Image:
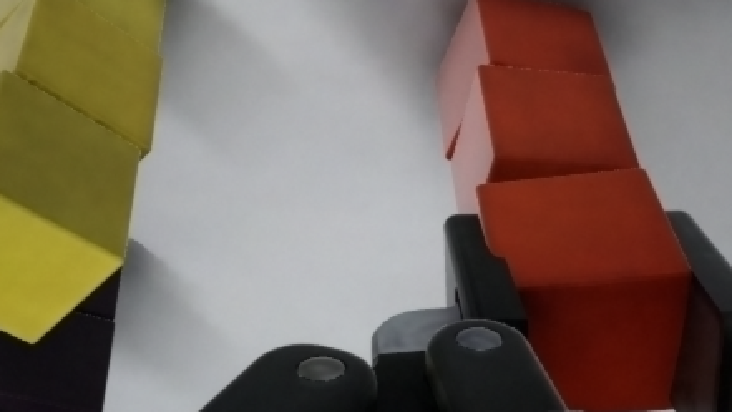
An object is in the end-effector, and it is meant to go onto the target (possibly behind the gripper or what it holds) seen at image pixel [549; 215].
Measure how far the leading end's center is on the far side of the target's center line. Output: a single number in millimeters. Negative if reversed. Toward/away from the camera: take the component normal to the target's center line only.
-12.8
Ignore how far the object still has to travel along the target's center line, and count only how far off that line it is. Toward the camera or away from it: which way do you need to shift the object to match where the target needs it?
Away
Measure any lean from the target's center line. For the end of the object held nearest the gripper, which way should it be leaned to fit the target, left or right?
left
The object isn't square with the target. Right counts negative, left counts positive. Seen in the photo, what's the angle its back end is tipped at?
-2°
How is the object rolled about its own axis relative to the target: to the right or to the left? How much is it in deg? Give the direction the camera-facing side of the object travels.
13° left
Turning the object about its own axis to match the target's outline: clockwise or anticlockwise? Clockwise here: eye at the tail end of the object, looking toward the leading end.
clockwise
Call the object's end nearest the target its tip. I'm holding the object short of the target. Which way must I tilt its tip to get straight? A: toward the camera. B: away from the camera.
A
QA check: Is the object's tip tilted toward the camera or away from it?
The tip is tilted 10° away from the camera.
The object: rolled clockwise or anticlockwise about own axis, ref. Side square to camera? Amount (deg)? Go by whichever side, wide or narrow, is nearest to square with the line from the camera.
14° clockwise
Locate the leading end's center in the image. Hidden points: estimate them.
(559, 242)
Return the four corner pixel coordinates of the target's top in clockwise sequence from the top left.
(495, 155), (643, 167), (598, 269), (462, 259)
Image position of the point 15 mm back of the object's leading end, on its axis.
(578, 303)
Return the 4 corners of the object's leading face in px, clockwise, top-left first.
(474, 182), (645, 165), (637, 297), (480, 312)
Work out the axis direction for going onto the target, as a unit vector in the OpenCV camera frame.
[-0.03, -0.70, 0.71]
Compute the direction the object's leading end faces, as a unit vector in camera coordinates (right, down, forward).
[-0.02, -0.56, 0.83]
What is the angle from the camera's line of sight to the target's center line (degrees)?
47
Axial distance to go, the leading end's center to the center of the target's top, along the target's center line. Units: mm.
18.2 mm
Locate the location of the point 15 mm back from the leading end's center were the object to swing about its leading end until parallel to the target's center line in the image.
(576, 316)
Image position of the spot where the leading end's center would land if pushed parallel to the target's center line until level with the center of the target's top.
(540, 163)
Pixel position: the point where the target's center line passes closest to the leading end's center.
(568, 293)
